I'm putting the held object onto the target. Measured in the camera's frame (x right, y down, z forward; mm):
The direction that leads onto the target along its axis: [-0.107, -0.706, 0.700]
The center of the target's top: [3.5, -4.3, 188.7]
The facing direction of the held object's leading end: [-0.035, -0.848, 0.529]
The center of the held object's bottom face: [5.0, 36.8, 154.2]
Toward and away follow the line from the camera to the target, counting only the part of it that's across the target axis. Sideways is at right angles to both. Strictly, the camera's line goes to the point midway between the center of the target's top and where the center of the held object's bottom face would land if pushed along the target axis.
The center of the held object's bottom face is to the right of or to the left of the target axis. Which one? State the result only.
Left

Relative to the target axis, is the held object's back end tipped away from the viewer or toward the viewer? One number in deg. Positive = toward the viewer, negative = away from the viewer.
-12

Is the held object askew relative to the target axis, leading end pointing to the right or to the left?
Right

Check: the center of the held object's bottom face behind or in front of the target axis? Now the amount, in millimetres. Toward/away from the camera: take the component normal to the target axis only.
4 mm behind
